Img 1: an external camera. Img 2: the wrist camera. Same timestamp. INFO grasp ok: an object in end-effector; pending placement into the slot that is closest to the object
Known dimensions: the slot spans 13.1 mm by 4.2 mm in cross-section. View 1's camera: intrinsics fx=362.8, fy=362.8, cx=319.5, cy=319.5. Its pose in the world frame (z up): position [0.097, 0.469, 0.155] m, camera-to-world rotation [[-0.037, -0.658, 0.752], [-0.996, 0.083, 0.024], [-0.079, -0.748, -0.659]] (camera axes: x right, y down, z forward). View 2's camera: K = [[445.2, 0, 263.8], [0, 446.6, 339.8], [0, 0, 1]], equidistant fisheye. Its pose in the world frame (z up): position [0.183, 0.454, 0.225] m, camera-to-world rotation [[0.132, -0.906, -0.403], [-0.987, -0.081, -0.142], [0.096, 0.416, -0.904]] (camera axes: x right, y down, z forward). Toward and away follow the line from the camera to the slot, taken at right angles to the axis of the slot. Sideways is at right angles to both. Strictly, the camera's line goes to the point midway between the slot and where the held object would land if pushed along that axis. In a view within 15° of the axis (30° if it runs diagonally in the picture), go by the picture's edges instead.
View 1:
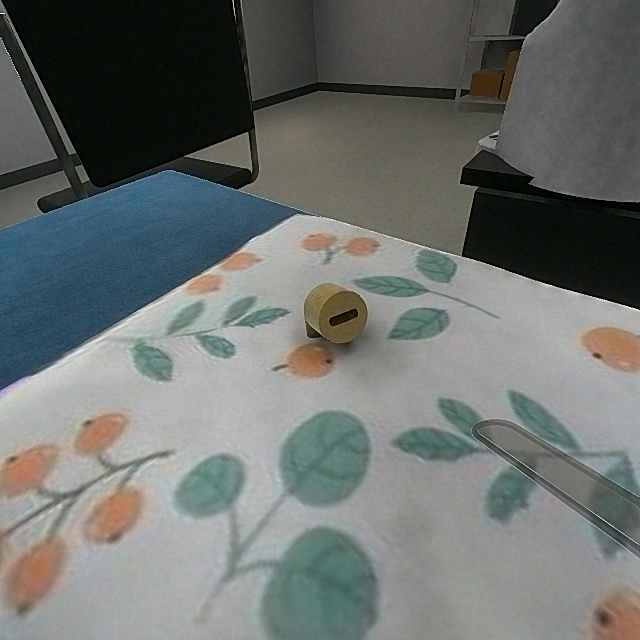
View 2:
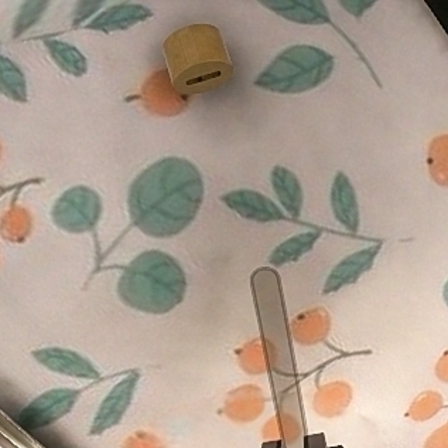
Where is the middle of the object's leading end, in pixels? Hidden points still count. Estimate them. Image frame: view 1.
(482, 422)
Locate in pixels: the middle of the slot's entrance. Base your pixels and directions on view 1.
(343, 317)
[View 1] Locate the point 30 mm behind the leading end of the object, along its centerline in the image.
(608, 508)
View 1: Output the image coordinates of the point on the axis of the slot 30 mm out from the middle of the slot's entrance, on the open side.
(382, 341)
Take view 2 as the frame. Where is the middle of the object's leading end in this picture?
(262, 266)
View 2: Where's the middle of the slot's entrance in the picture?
(203, 78)
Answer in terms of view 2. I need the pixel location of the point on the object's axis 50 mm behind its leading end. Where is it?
(289, 410)
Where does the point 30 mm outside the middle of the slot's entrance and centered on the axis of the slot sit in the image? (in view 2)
(225, 149)
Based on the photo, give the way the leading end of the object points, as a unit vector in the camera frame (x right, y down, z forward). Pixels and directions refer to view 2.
[-0.18, -0.98, 0.04]
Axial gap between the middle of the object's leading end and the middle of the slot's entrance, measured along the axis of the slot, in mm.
72.2 mm
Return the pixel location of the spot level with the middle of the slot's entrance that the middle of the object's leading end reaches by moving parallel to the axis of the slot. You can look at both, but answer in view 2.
(206, 86)
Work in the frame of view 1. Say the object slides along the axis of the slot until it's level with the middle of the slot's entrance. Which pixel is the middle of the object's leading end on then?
(348, 331)
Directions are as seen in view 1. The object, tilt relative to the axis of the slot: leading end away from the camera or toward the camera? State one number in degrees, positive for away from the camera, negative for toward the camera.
9
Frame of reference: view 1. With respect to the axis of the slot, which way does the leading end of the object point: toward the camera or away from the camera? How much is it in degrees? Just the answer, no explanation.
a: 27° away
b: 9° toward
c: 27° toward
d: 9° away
d
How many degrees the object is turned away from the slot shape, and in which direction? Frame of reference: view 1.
8° clockwise
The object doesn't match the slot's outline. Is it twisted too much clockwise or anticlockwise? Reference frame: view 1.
clockwise
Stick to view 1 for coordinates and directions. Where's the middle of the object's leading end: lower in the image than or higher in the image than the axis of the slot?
Lower
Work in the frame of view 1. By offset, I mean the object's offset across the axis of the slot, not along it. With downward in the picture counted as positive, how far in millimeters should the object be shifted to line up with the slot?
-3.9 mm
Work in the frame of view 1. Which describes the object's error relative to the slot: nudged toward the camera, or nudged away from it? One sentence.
It's nudged away from the camera.
